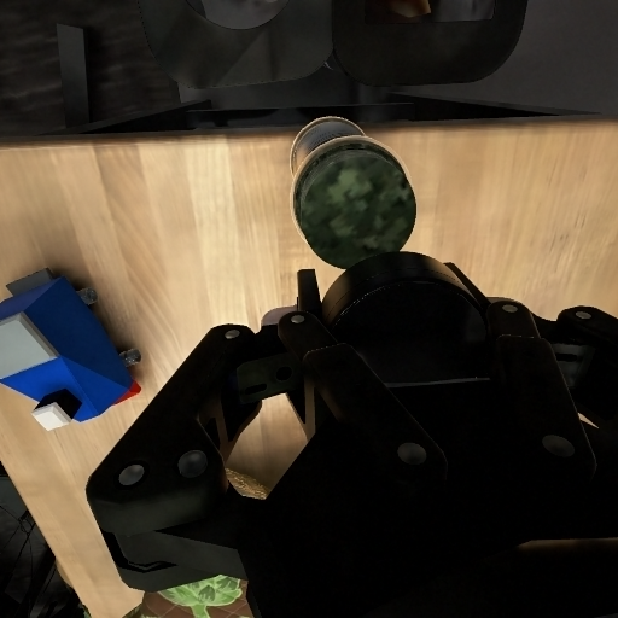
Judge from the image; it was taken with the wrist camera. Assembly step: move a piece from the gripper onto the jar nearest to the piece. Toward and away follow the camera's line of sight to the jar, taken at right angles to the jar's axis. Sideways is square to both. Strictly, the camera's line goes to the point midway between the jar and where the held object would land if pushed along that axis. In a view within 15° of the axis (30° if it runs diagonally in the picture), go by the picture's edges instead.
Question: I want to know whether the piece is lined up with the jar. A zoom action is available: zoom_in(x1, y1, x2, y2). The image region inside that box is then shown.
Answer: zoom_in(130, 120, 510, 500)
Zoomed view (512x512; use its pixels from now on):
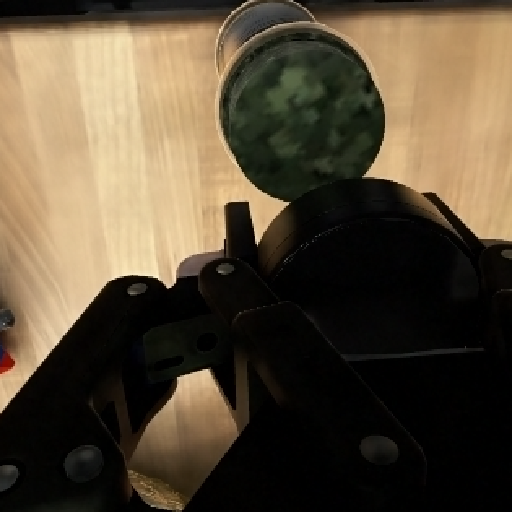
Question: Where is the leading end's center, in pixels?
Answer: (352, 271)
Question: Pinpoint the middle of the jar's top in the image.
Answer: (307, 132)
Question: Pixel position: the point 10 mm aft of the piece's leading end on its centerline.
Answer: (361, 293)
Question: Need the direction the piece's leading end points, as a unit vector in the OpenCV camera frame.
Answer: [-0.04, -0.49, 0.87]
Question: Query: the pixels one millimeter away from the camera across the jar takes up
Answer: 3.6
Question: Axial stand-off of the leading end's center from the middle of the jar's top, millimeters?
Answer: 27.3 mm
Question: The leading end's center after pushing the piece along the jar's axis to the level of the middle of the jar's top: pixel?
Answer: (331, 223)
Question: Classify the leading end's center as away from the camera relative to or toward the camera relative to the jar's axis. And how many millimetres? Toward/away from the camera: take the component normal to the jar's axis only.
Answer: 28.1 mm away
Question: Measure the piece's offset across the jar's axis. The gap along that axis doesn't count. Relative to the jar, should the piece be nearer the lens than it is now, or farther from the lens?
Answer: Nearer
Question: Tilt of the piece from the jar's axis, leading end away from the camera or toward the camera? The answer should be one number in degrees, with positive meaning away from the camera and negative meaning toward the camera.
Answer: 0
